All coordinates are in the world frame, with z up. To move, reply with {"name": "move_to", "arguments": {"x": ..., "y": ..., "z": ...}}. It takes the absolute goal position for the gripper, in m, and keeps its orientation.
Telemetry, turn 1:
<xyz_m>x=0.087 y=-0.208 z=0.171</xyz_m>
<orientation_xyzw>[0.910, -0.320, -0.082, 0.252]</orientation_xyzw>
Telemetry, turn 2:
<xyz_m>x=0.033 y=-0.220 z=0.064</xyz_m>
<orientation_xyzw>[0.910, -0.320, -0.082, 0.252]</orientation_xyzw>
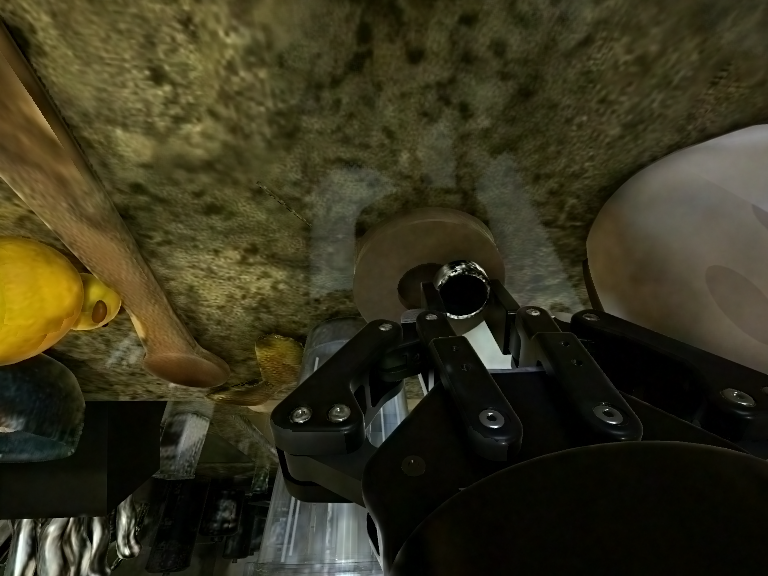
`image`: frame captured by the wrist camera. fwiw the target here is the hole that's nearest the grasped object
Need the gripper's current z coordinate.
0.064
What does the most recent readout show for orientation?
[0.910, -0.320, -0.082, 0.252]
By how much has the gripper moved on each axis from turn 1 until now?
x=-0.054 y=-0.012 z=-0.107
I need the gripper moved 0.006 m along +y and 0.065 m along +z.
{"name": "move_to", "arguments": {"x": 0.033, "y": -0.214, "z": 0.129}}
